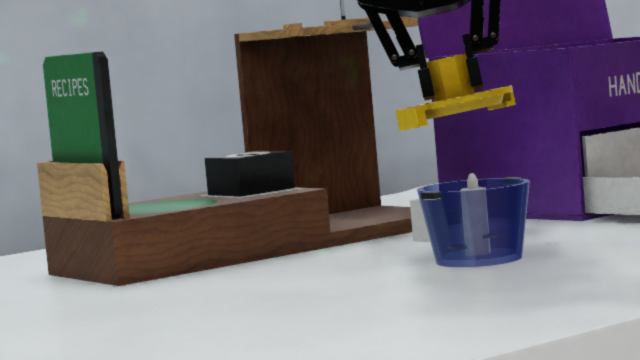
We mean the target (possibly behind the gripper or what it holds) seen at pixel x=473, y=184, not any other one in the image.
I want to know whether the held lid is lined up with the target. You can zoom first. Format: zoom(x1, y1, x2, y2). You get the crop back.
zoom(370, 40, 590, 260)
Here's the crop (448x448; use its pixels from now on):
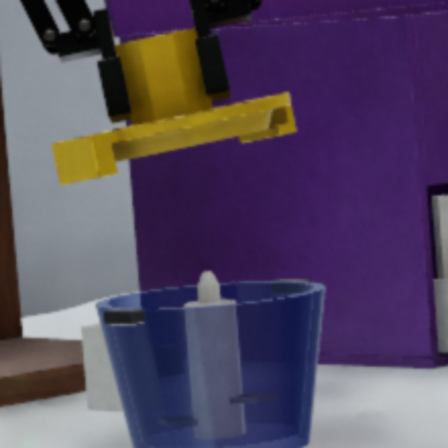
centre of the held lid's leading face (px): (181, 158)
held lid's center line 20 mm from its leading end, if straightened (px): (175, 89)
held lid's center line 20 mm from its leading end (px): (167, 91)
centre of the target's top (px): (210, 294)
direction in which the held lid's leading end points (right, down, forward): [0.21, 0.98, 0.04]
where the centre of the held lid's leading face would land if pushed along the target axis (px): (192, 297)
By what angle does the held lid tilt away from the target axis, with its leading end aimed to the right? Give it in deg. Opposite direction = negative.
7
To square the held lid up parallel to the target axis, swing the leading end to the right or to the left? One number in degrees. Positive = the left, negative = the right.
7
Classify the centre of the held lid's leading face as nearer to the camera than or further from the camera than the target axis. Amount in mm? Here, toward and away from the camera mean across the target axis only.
Hard to tell from this view: somewhere between 17.0 mm nearer and 8.0 mm further. I'd look again from closer, or from another side.
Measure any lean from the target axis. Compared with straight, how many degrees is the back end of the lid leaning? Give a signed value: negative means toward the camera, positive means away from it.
+2°
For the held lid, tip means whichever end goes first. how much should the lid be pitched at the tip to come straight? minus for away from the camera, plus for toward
-2°
